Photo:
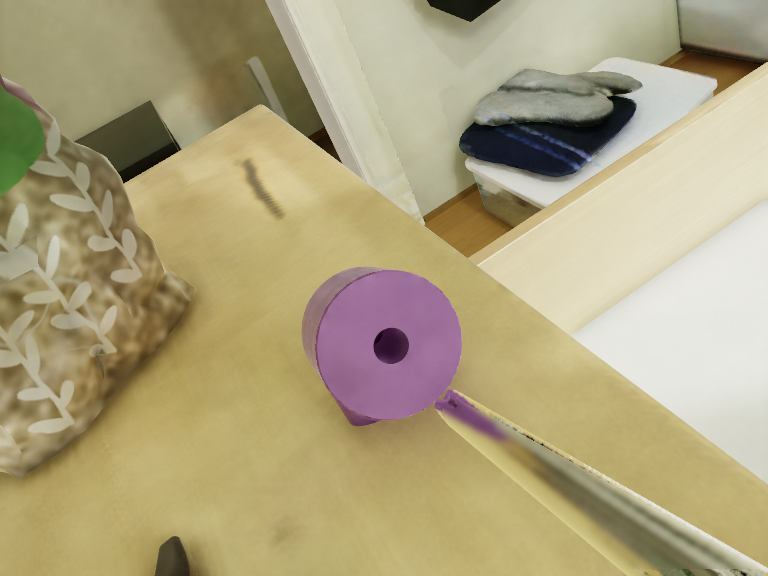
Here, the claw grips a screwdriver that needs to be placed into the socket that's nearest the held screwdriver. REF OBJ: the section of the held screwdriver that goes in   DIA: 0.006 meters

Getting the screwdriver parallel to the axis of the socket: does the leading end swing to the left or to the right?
Left
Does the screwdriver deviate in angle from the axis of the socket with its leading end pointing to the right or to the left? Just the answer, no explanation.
Right
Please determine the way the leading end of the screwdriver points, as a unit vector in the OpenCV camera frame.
[-0.12, 0.02, 0.99]
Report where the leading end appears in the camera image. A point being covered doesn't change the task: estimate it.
(445, 402)
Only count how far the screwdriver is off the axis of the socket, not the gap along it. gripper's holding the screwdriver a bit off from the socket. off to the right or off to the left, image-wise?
to the right
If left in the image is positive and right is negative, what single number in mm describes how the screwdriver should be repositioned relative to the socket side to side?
+4.5 mm
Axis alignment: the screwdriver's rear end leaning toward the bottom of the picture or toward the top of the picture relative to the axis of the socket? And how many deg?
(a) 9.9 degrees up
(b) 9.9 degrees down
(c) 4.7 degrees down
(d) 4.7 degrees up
d
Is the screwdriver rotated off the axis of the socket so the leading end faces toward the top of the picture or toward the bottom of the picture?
Down
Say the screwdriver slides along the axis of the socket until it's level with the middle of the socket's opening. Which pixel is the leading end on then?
(410, 377)
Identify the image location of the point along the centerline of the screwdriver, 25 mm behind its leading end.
(481, 427)
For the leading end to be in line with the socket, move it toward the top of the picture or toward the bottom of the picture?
Up
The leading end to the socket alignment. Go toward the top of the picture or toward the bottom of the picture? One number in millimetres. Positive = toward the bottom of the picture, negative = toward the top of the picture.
-7.4
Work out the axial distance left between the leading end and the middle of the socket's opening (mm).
25.3
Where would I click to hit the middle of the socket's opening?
(391, 345)
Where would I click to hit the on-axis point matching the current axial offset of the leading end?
(423, 365)
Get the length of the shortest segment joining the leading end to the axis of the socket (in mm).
8.6
